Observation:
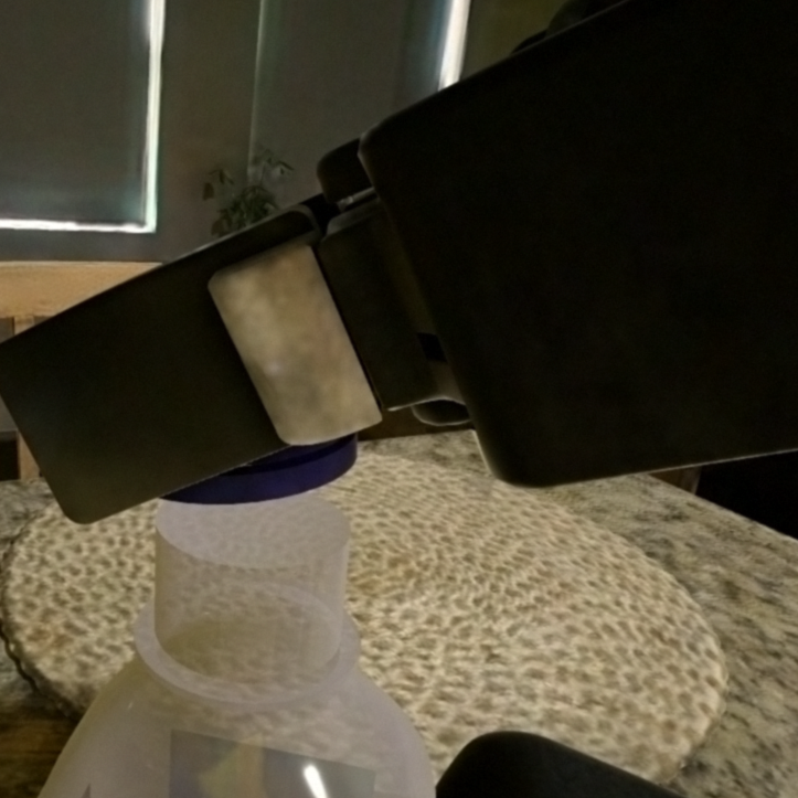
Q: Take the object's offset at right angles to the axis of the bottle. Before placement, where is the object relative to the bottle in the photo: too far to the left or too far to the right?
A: It's too far to the left.
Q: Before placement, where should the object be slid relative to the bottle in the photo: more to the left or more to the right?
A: It should be slid more to the right.
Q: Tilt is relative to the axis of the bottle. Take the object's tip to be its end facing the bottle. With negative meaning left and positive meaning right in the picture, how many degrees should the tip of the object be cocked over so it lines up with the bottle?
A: -8°
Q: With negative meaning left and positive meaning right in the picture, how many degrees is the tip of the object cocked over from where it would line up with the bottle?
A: 8°
